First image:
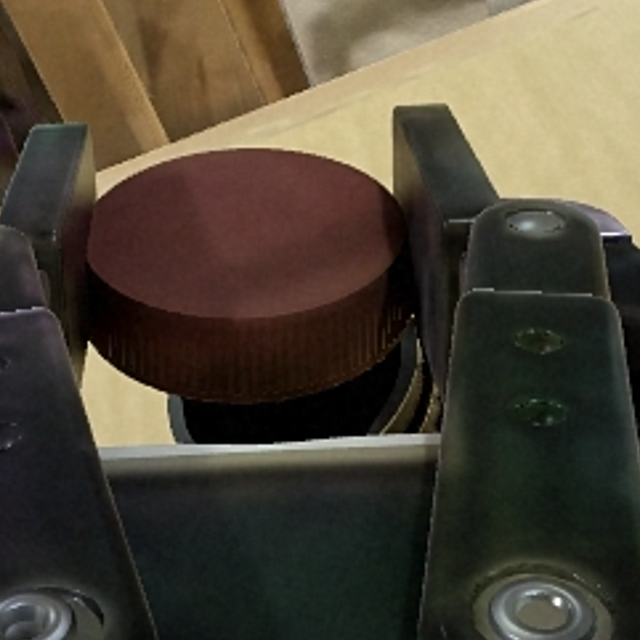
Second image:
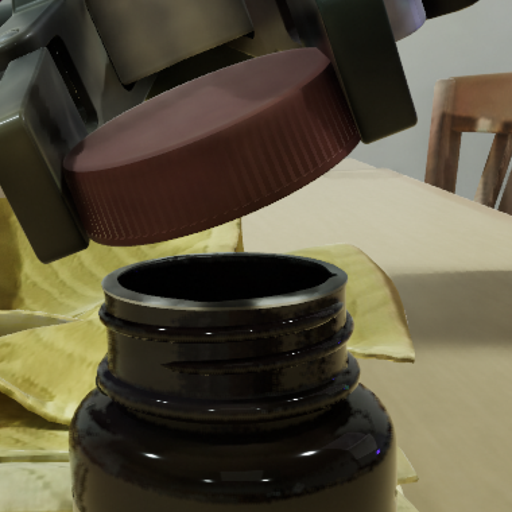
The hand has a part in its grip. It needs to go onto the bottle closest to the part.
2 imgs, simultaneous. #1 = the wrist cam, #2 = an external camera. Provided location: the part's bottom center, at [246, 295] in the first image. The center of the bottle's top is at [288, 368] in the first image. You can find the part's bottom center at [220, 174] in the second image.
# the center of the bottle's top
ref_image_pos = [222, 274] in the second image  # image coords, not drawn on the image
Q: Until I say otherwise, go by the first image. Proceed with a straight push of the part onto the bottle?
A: No. Swing the part's top 21° left and 5° closer to the camera, pivoting on its bottom. Then slide it straight on.
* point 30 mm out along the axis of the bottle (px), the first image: [201, 207]
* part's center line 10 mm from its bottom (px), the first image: [243, 227]
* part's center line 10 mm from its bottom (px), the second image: [194, 110]
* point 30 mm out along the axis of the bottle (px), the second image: [214, 64]
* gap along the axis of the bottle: 14.5 mm
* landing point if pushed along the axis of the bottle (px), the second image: [224, 274]
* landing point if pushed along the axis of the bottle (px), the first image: [286, 369]
